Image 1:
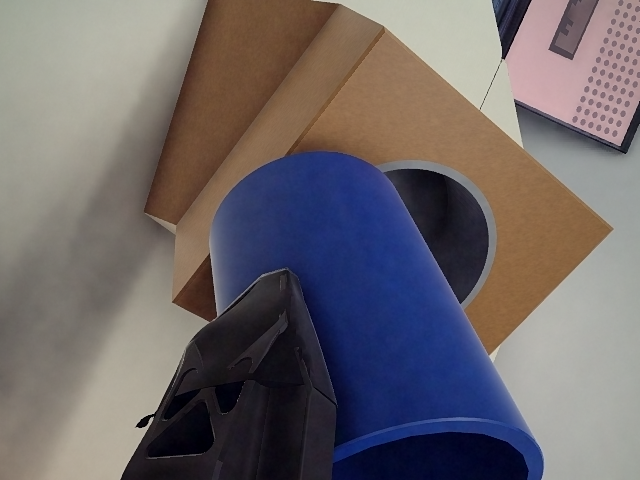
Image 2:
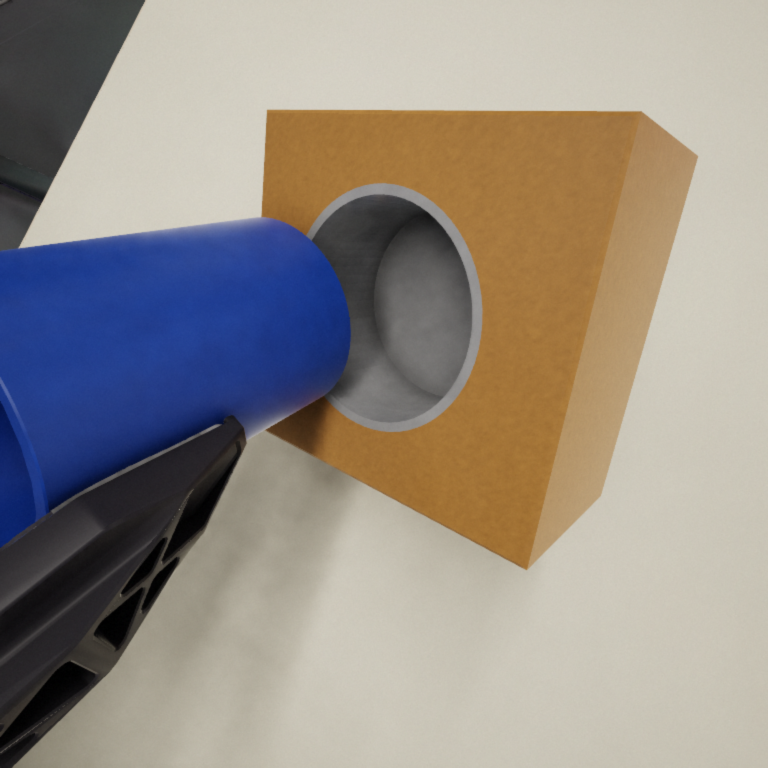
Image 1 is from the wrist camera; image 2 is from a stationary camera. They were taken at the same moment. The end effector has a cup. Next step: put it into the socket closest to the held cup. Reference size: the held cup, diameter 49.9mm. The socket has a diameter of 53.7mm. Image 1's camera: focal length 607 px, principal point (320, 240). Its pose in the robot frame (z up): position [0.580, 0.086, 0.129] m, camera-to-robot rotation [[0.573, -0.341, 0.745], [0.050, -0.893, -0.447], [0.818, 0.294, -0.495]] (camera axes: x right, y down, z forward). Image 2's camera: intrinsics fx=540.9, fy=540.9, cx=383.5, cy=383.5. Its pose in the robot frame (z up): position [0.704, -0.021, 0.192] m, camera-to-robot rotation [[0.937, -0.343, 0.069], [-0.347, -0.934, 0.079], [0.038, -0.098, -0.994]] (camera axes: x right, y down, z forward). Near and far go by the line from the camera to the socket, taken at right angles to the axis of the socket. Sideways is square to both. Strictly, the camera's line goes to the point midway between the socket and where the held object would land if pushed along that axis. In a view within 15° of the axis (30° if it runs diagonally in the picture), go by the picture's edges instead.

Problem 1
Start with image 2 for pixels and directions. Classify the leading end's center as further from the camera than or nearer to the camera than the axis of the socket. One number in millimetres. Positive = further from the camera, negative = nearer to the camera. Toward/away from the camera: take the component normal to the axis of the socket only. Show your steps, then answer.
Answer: Image 2: leading end at (273, 315), socket at (373, 312)
Image 1: leading end at (308, 237), socket at (398, 259)
Let g be the gap along the axis, d the offset away from image 2's camera, and s the offset downward in image 2
s ≈ -1.8 mm
In image 2 it looks 26.5 mm out along the axis: 0.65 g + 0.76 d + 0.01 s = 26.5
In image 1 it looks -16.5 mm out along the axis: 0.56 g - 0.66 d + 0.5 s = -16.5
Solving: g = 6.6 mm, d = 29.2 mm
=> 29.2
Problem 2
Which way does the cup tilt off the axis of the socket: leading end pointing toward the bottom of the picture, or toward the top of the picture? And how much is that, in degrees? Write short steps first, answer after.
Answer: Leading end at (273, 315)
50 mm back along its center line: (95, 377)
If it were straight, that would be at (70, 334)
The difference has a component of 44.2 px toward the bottom of the picture
At about 5.23 px/mm, that's 44.2 / 5.23 = 8.5 mm
Its tail end leans asin(8.5 / 50) = 10° that way, so its leading end points toward the top of the picture
=> 10 degrees up
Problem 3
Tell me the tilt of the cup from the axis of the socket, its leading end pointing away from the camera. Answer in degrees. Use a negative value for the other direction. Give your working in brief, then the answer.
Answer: If it were straight, the cup would be seen about 51° from end-on
It's seen about 45° from end-on
Its tail end leans 51 - 45 = 6° nearer to the camera, so its leading end points further from the camera
=> 6
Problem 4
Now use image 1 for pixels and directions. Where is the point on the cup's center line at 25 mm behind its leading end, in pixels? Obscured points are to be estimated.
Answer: (330, 305)
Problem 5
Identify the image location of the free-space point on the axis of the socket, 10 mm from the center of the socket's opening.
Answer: (409, 277)
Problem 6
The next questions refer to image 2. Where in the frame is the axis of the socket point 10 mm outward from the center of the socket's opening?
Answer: (345, 315)
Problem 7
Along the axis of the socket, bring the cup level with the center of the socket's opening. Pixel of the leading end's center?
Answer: (292, 313)
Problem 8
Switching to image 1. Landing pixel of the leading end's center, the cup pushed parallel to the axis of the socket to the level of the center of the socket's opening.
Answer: (304, 226)
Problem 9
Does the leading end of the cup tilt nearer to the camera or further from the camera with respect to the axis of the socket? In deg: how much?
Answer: 11 degrees nearer
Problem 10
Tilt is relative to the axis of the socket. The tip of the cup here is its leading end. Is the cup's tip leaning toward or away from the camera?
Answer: It's leaning toward the camera.
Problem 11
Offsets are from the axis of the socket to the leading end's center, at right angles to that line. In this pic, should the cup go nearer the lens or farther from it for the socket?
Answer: Farther
